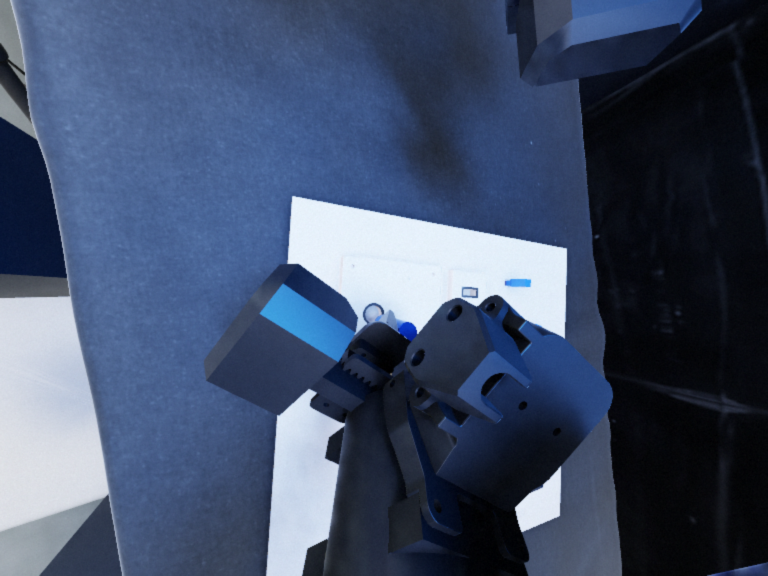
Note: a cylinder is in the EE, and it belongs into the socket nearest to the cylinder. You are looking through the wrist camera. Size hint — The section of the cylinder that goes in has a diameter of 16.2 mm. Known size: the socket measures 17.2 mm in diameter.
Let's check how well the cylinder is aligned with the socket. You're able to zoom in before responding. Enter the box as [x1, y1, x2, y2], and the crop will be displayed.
[340, 260, 440, 360]
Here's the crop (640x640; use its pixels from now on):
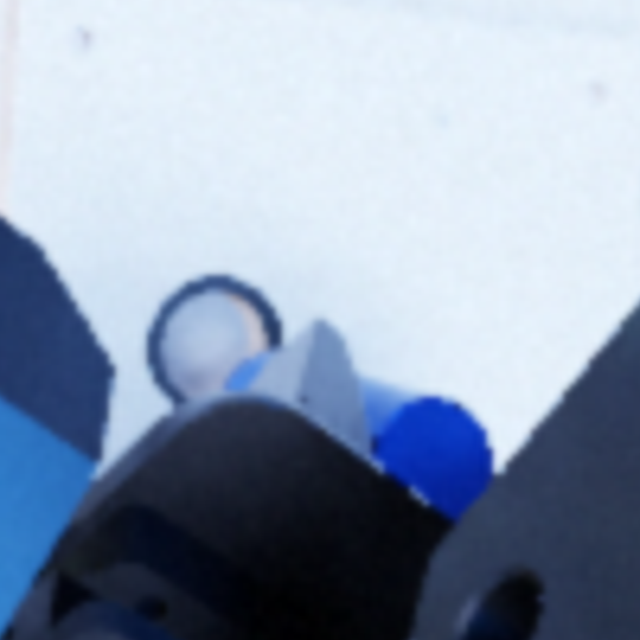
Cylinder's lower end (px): (269, 407)
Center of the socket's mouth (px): (215, 347)
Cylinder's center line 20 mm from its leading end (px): (326, 428)
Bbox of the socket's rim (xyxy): [162, 291, 267, 403]
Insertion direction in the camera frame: [-0.38, 0.01, 0.92]
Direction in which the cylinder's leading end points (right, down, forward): [-0.37, 0.00, 0.93]
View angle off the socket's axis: 21°

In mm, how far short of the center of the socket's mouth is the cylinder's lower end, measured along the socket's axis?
Can't tell exactly from this far: roughly 5 to 30 mm. A closer look would help.
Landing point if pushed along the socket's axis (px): (221, 392)

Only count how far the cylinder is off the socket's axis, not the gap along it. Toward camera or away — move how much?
3.0 mm toward the camera.

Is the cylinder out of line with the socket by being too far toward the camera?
No
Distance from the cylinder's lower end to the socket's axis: 7.0 mm
